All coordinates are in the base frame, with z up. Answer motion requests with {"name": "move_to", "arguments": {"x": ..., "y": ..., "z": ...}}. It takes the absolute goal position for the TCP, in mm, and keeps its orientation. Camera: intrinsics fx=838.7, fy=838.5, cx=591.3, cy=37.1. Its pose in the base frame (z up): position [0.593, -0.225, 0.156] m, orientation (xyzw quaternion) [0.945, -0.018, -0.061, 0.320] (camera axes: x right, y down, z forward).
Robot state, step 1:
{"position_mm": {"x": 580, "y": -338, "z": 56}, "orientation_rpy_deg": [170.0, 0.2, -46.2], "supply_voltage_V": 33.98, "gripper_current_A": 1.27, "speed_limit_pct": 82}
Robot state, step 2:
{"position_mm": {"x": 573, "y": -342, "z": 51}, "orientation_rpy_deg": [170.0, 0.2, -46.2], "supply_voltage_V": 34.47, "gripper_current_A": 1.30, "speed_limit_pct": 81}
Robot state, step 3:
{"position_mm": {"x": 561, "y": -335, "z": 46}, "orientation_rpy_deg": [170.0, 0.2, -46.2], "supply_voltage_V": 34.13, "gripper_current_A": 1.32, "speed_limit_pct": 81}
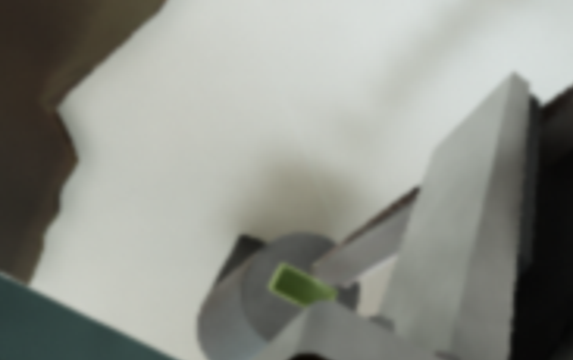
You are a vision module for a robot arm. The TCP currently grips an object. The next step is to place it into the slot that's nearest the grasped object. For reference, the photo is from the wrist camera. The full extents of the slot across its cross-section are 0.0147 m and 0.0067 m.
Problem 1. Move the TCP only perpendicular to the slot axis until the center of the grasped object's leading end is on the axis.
{"name": "move_to", "arguments": {"x": 561, "y": -335, "z": 45}}
